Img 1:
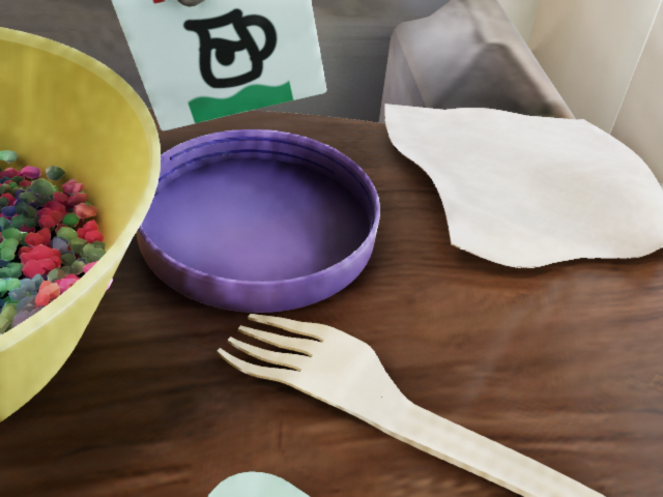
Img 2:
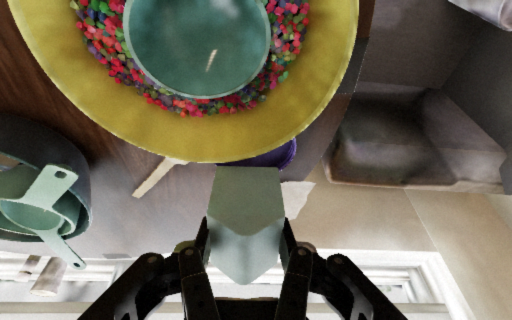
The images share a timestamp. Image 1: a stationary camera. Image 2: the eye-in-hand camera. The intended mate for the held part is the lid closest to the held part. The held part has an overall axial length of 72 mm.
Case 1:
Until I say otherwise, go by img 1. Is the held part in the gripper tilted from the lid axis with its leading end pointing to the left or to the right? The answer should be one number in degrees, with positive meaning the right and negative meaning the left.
13
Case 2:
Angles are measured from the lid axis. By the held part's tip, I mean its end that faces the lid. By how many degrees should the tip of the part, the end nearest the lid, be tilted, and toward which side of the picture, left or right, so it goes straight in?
13° to the left
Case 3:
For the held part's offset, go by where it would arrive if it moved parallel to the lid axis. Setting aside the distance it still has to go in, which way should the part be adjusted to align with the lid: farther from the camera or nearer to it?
Farther
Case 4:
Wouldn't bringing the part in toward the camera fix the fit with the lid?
No
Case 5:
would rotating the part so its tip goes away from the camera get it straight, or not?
no
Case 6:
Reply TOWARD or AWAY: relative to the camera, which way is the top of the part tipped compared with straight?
TOWARD
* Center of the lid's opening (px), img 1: [258, 197]
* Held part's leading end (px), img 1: [236, 69]
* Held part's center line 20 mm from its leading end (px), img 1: [220, 13]
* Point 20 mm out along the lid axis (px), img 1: [258, 154]
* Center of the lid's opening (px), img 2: [252, 151]
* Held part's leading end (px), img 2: [246, 190]
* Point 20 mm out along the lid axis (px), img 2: [252, 164]
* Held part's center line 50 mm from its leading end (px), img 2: [245, 235]
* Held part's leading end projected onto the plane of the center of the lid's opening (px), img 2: [246, 145]
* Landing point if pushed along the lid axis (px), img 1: [237, 208]
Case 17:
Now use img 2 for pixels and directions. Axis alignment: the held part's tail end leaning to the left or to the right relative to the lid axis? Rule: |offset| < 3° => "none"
none
